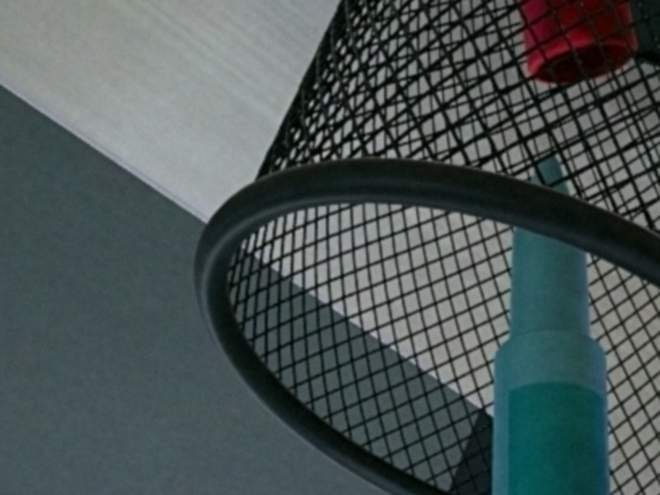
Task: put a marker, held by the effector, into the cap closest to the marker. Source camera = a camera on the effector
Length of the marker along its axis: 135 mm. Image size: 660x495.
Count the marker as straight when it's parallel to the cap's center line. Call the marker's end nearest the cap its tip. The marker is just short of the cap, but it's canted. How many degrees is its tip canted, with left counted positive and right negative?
-7°
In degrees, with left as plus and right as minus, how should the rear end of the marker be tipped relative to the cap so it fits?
-7°
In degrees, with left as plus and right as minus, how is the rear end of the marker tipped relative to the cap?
+7°
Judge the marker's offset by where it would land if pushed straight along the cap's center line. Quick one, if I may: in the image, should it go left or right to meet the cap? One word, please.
right
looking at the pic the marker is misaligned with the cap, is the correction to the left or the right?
to the right
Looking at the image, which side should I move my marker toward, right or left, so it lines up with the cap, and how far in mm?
Right, 7.6 mm
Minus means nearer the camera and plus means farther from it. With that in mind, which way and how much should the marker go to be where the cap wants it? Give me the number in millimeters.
-3.9 mm
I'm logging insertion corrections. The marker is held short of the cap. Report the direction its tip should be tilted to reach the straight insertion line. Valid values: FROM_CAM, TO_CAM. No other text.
TO_CAM
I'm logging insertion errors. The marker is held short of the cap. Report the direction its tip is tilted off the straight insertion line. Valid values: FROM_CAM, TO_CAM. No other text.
FROM_CAM
